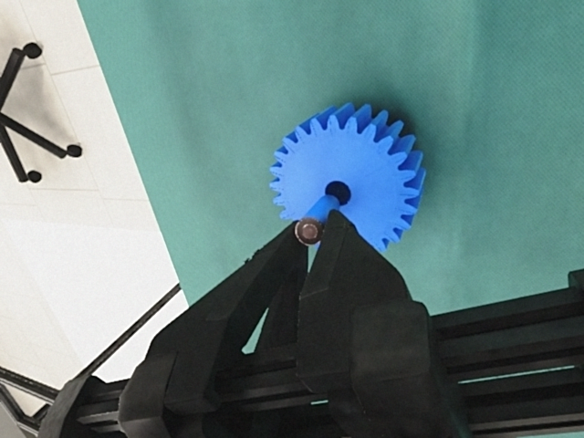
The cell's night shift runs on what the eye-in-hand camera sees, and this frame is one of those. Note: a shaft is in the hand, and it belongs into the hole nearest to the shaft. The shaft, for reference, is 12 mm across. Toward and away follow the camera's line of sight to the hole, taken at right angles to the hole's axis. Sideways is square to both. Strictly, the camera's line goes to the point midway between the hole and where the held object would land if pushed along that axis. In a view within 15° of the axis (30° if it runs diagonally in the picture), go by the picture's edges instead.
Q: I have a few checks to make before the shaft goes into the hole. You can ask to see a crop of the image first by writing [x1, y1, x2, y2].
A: [280, 140, 410, 270]
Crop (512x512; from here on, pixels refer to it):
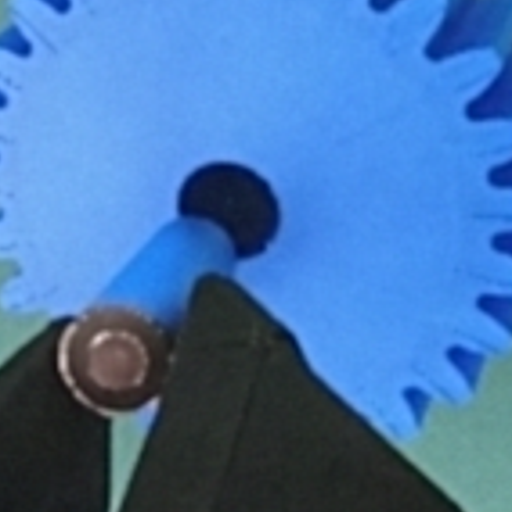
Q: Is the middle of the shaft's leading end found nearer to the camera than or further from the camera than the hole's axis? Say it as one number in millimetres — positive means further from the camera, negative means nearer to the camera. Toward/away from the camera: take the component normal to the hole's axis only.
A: 6
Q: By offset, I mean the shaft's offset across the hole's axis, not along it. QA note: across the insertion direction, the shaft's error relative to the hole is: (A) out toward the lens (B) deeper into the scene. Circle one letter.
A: B
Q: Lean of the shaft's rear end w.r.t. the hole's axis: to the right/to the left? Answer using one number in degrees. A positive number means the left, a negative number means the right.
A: -0.1
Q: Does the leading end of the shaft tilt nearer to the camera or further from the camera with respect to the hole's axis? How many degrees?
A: 17.5° further
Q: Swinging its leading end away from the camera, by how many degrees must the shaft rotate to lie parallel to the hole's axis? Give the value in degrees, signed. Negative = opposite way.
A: -17.5
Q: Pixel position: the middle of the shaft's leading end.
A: (191, 260)
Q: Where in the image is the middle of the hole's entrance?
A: (228, 211)
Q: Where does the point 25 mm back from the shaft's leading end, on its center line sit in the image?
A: (159, 303)
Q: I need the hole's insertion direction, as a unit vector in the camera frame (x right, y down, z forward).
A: [0.40, -0.46, 0.79]
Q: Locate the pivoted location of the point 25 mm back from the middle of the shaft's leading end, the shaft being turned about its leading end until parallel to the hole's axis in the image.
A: (124, 349)
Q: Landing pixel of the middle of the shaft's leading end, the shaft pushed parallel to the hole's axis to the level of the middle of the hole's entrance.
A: (204, 242)
